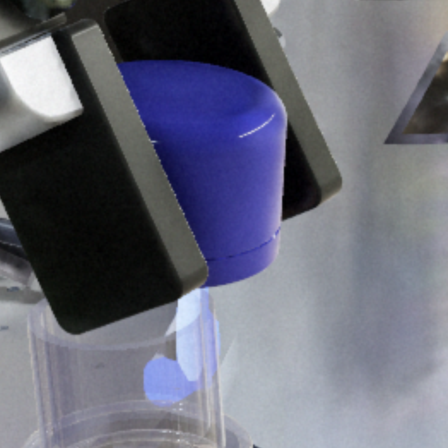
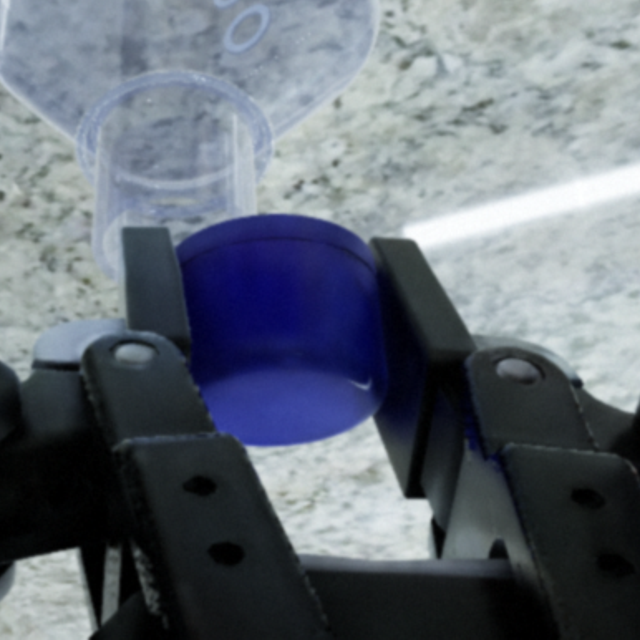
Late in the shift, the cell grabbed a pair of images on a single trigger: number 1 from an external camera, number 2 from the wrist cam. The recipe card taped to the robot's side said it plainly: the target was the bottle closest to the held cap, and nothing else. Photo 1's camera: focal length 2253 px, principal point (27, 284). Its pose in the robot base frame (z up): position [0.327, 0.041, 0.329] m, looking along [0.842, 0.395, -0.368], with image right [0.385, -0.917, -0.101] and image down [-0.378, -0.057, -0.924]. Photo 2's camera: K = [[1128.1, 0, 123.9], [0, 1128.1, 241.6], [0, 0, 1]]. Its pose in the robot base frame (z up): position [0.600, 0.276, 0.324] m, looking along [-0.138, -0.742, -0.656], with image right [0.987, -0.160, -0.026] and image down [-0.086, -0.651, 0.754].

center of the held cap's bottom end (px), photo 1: (164, 242)
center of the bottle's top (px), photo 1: (120, 311)
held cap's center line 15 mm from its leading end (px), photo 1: (170, 140)
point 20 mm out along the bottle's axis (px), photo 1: (107, 170)
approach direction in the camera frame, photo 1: [0.10, 0.92, 0.37]
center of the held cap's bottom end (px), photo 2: (266, 272)
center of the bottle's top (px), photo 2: (175, 246)
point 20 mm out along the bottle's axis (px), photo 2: (175, 356)
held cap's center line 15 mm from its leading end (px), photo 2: (273, 364)
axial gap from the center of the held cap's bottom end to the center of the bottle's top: 4.8 mm
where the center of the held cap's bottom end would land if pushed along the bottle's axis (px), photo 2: (264, 247)
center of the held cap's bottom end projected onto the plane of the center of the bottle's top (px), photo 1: (167, 275)

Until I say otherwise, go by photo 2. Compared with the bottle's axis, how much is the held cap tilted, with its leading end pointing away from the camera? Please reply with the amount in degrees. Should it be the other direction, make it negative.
-8

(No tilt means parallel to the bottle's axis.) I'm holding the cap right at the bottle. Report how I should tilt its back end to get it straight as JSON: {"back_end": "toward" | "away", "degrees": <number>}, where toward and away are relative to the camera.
{"back_end": "toward", "degrees": 8}

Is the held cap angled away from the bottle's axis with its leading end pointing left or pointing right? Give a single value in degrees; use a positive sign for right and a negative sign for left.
-1

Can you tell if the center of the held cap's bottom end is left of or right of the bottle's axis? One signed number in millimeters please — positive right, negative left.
13.4

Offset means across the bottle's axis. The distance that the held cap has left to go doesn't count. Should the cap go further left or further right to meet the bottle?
left

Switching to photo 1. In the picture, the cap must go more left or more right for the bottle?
More left

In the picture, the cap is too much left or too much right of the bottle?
Too much right
